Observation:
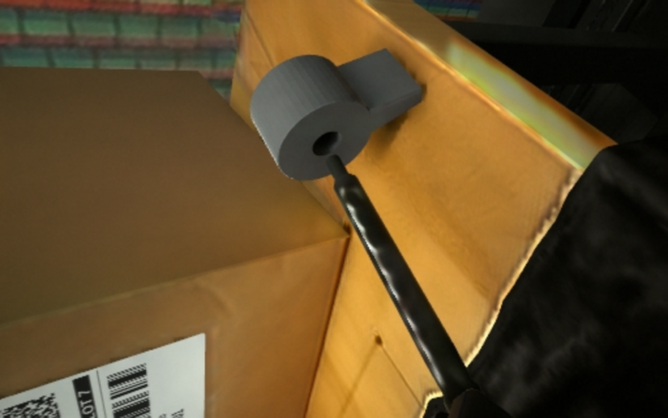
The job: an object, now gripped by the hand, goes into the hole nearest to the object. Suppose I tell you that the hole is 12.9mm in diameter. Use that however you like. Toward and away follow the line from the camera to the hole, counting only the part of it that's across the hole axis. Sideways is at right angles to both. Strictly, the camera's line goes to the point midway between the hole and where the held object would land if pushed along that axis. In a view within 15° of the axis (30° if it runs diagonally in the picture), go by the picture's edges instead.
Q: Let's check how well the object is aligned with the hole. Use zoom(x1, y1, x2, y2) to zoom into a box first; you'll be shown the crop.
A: zoom(270, 110, 410, 250)
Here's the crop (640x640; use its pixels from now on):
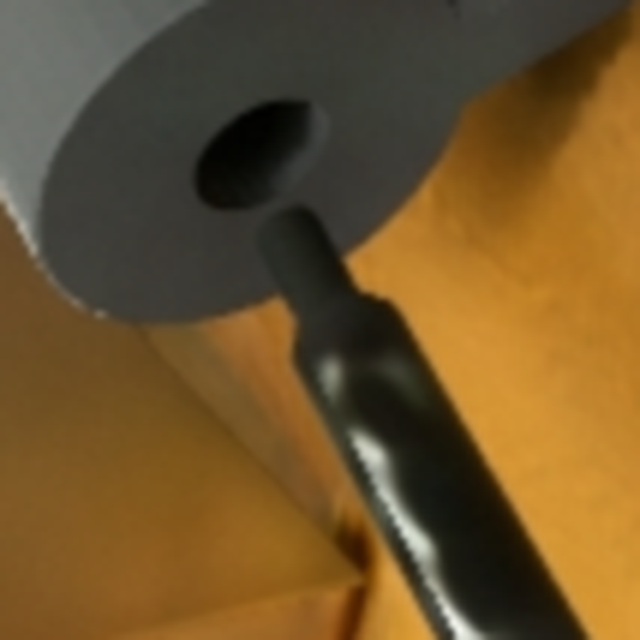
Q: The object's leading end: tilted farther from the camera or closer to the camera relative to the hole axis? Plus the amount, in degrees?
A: Farther, 5°
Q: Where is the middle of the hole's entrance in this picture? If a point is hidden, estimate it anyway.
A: x=261, y=156
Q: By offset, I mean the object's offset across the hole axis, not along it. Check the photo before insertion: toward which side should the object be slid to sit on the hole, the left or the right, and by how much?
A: The right, 1.7 mm
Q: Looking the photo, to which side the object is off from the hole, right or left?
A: Left
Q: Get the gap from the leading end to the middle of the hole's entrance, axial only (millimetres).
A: 8.2 mm
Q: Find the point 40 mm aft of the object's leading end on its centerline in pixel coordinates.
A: x=486, y=595
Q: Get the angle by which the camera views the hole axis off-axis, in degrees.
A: 53°
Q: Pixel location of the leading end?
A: x=287, y=232
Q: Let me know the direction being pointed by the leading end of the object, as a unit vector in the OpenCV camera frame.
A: [-0.37, -0.74, 0.56]
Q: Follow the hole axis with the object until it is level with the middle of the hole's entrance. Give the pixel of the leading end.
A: x=244, y=167
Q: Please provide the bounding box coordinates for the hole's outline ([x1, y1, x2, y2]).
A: [193, 98, 327, 211]
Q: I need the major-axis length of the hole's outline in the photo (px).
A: 150 px
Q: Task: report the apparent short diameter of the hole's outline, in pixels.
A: 90 px
